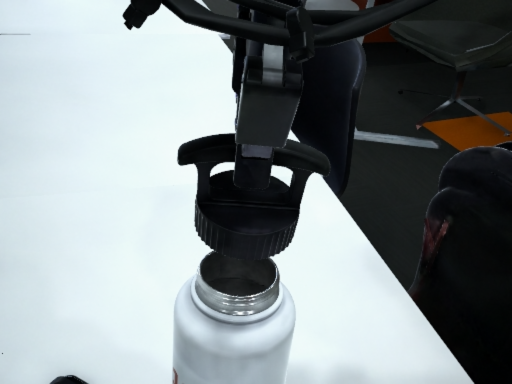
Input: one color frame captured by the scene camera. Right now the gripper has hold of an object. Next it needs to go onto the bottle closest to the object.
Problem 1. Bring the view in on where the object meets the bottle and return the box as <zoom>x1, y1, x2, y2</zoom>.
<zoom>130, 150, 330, 350</zoom>
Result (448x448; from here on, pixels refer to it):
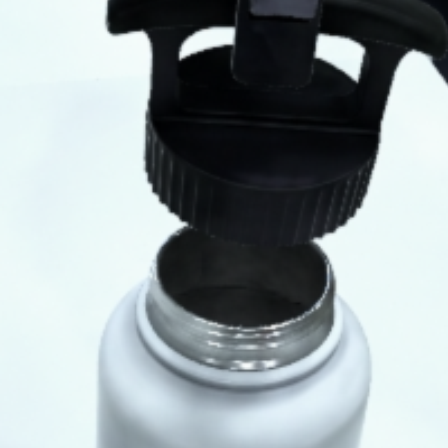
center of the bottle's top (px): (243, 268)
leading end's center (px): (256, 169)
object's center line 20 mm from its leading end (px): (264, 117)
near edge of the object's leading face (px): (249, 246)
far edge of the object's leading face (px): (263, 100)
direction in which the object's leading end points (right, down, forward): [-0.13, 0.79, 0.60]
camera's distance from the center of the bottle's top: 43.6 cm
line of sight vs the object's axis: 49.6°
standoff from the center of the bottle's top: 38.2 mm
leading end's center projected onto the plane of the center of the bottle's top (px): (247, 267)
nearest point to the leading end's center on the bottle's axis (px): (252, 169)
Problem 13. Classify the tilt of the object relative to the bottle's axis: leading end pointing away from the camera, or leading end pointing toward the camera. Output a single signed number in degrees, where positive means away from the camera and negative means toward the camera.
5.7
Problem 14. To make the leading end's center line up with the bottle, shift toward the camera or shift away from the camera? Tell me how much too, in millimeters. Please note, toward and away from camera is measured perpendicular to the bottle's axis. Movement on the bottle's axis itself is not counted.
toward, 0.6 mm
